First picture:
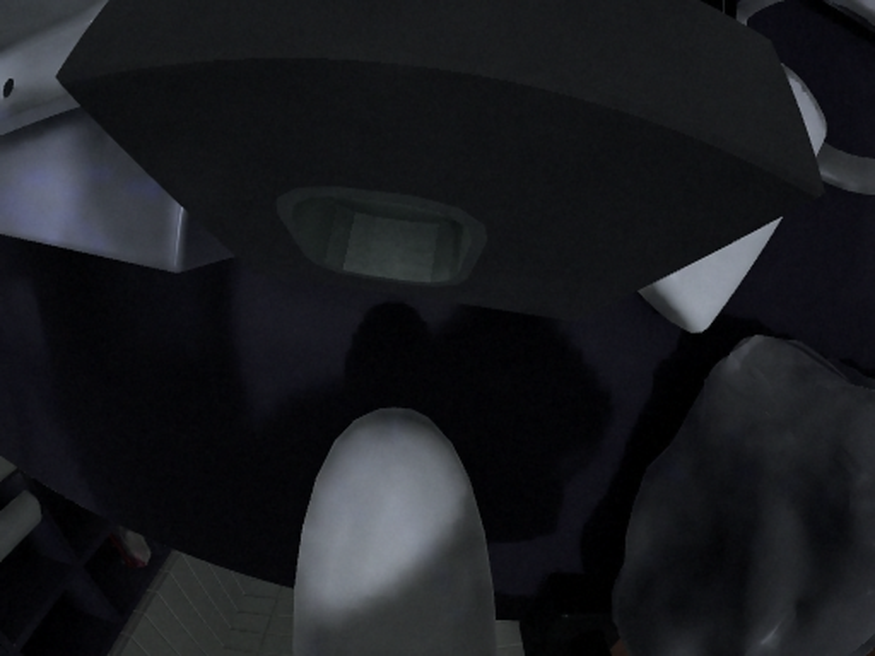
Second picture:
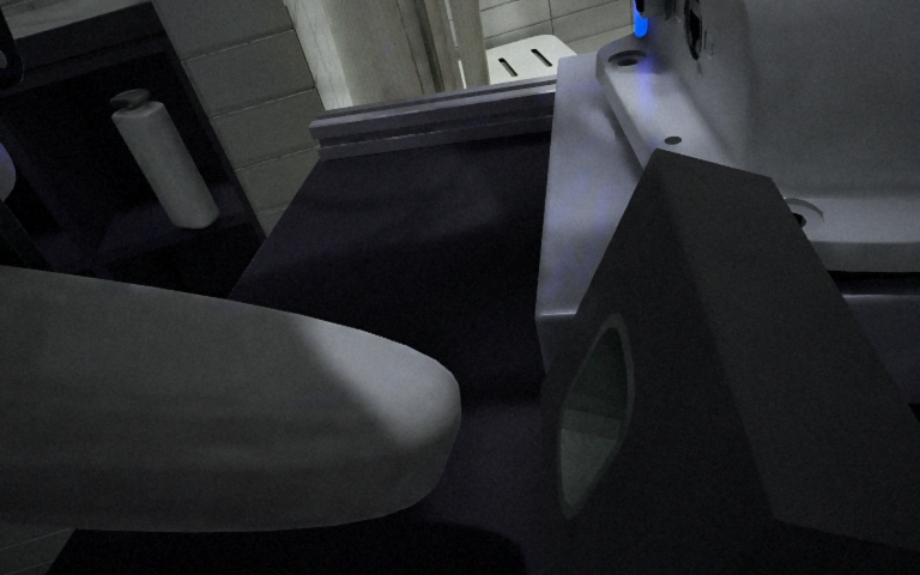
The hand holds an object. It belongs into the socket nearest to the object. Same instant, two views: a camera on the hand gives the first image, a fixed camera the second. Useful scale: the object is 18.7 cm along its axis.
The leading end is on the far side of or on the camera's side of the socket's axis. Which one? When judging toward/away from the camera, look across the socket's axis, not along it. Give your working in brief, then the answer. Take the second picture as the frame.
The second picture: leading end at [452, 436], socket at [590, 415]
The first picture: leading end at [394, 408], socket at [382, 248]
Let g be the gap along the axis, d the offset away from the second picture's camera, and s the offset downward in the second picture
s ≈ 10.5 mm
In the second picture it looks 27.6 mm out along the axis: 0.95 g + 0.32 d - 0.01 s = 27.6
In the first picture it looks 7.2 mm across the axis (right is positive): -0.55 d + 0.83 s = 7.2
Solving: g = 28.2 mm, d = 2.8 mm
Answer: Far side

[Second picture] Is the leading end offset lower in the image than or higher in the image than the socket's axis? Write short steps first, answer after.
Leading end at [452, 436], socket at [590, 415]
Gap along the axis ≈ 28.3 mm
Pushed straight in, it lands at [577, 463]
Its miss has a component of 49.0 px down in the image
Scale that way ≈ 4.68 px/mm
Offset = 49.0 / 4.68 = 10.5 mm
Answer: Lower

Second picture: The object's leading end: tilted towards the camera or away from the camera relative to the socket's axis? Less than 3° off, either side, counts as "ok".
Away
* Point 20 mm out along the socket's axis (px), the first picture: [364, 356]
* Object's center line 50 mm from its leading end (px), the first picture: [396, 637]
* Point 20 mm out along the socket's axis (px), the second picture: [501, 396]
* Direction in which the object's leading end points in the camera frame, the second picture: [0.98, 0.14, 0.17]
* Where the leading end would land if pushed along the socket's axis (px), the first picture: [415, 267]
